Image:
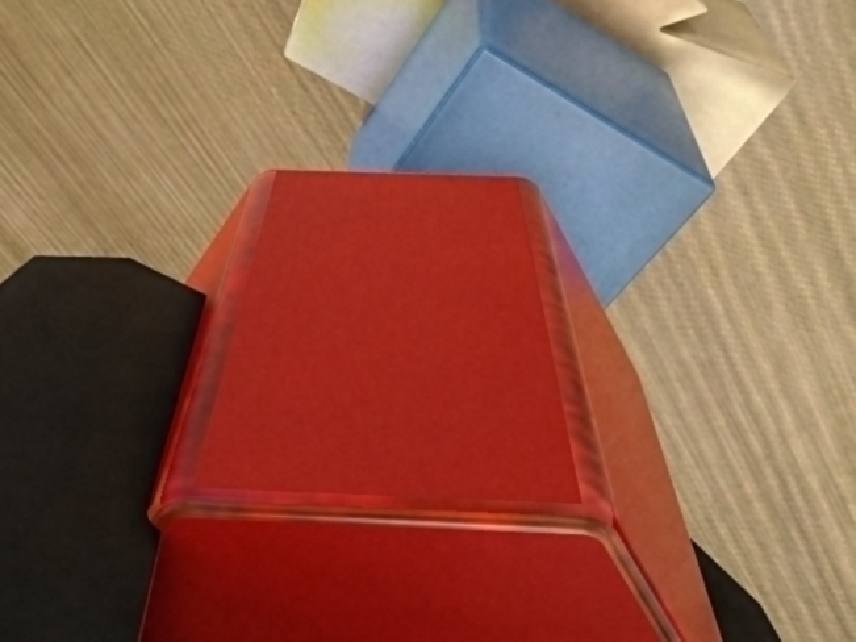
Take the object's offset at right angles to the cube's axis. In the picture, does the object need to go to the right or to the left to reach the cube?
It needs to go to the right.
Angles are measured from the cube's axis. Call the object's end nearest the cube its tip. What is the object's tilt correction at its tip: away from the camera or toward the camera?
The tip needs 4° toward the camera.
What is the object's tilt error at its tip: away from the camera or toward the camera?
The tip is off by 4° away from the camera.
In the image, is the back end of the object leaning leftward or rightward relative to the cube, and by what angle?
Rightward, 2°
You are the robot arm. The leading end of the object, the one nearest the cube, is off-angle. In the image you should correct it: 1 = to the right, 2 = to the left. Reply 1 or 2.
1
